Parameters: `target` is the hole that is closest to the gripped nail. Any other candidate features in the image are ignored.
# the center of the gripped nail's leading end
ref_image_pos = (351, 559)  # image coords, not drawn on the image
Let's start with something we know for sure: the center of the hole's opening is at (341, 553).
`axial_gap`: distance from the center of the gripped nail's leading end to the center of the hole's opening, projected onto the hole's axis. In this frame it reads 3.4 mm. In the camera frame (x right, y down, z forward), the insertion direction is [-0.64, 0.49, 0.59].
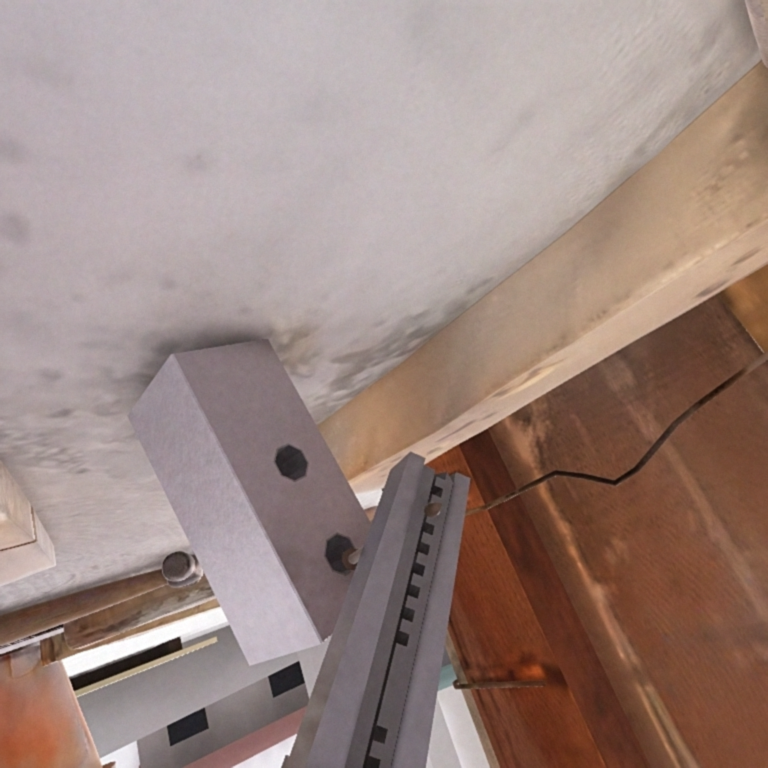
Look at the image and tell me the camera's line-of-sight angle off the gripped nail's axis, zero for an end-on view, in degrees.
19
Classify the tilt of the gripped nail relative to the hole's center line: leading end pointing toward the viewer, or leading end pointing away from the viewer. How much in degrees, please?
22° away
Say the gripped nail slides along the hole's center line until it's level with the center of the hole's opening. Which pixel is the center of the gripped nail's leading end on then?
(344, 562)
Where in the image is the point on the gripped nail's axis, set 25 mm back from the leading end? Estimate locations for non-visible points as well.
(379, 542)
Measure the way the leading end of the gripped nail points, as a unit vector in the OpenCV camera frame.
[-0.33, 0.47, 0.82]
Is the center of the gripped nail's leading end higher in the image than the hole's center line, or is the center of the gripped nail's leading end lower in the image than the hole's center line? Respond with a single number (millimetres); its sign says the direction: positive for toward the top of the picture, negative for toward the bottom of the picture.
-2.8
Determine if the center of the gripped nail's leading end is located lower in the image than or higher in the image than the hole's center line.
lower
